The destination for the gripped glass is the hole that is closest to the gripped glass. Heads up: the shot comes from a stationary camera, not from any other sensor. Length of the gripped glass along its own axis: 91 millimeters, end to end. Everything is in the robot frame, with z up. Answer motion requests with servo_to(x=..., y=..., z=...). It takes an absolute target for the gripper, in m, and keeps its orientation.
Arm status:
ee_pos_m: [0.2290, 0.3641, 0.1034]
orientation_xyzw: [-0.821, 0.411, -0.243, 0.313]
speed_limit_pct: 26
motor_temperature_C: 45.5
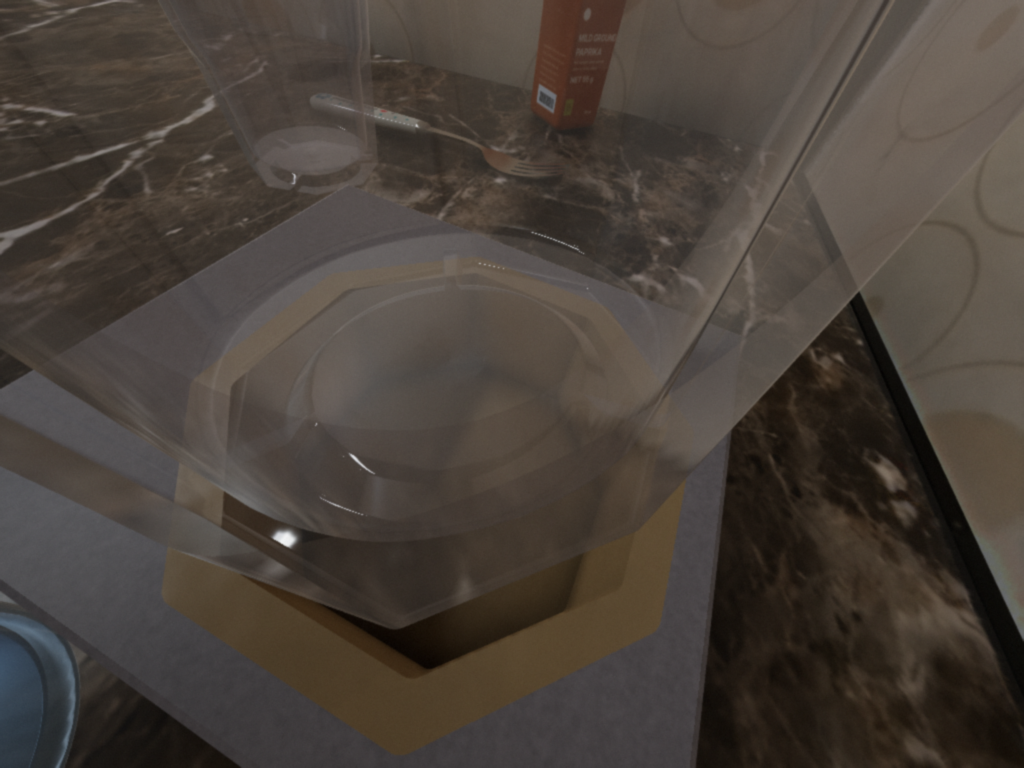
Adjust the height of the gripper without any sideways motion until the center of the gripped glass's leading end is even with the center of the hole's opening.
servo_to(x=0.2290, y=0.3641, z=0.0946)

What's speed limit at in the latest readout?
26%

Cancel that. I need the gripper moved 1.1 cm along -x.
servo_to(x=0.2180, y=0.3641, z=0.1034)
